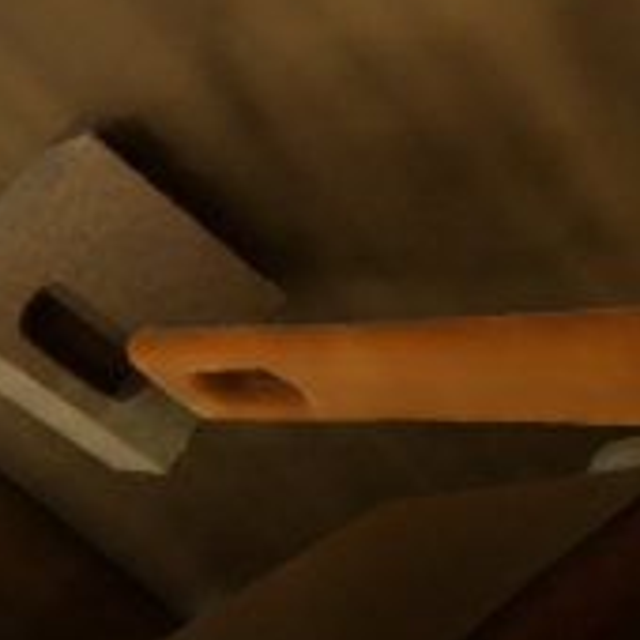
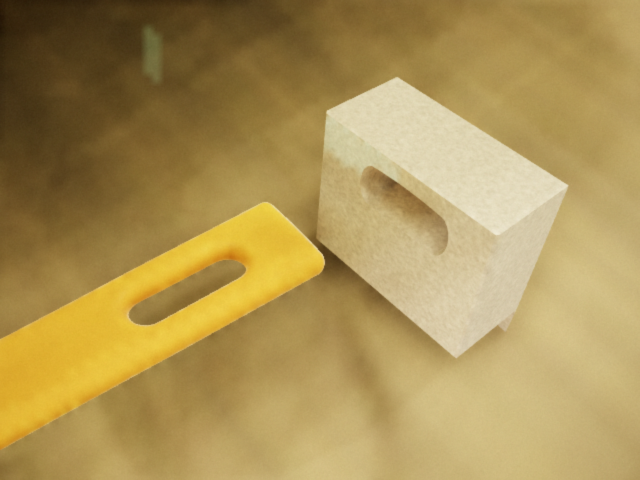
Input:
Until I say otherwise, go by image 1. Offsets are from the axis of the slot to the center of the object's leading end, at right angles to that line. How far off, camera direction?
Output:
4.1 mm too far from the camera.
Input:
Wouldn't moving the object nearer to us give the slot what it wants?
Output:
Yes
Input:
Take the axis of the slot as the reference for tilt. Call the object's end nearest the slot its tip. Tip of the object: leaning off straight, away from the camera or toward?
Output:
Toward
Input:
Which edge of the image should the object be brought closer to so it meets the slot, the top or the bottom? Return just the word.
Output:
top
